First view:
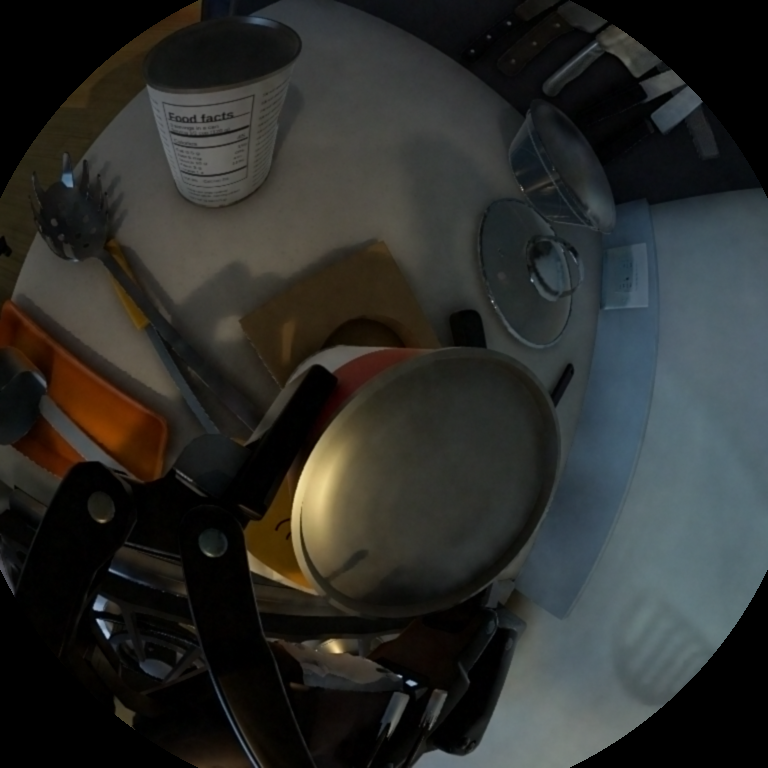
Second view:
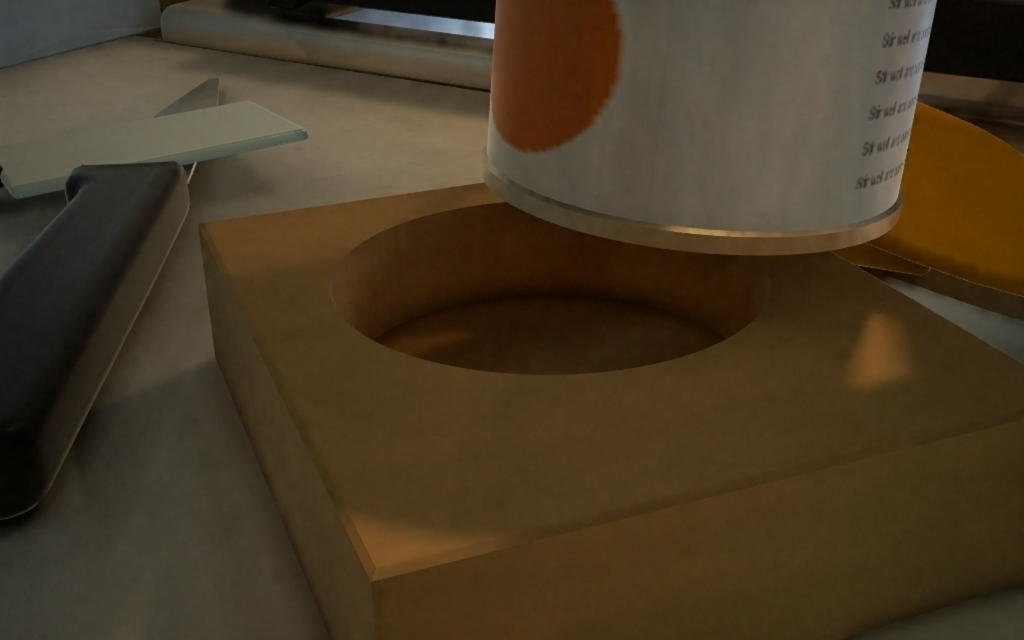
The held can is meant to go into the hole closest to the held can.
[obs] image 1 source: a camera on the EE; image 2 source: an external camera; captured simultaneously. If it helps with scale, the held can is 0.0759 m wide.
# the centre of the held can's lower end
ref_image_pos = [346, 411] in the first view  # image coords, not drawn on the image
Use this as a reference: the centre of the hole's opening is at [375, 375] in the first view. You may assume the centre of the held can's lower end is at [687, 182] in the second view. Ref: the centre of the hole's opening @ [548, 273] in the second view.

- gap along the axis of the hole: 11.6 mm
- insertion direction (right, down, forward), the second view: [0.02, 0.90, 0.43]
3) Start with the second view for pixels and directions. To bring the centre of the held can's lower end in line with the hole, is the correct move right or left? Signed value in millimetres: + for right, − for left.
-24.5
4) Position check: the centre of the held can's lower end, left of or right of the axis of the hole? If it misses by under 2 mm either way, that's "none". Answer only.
right
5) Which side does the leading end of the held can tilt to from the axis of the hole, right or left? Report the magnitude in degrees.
5° left
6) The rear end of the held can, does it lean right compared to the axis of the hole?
yes
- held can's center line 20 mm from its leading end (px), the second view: [701, 73]
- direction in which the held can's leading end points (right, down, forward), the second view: [-0.07, 0.92, 0.40]
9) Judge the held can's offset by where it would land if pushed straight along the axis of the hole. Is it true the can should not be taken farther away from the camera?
Yes
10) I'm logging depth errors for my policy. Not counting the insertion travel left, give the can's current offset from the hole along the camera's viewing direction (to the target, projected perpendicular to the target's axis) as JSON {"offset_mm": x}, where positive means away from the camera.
{"offset_mm": 17.0}
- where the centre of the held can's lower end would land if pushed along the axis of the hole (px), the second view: [684, 240]
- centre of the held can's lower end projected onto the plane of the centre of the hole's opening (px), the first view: [341, 408]
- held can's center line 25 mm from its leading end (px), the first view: [358, 422]
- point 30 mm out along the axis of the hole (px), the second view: [548, 108]
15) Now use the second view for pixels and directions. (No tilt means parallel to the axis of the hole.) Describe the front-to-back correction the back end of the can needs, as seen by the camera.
Leaning toward the camera
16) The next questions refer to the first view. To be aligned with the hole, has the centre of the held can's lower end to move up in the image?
yes
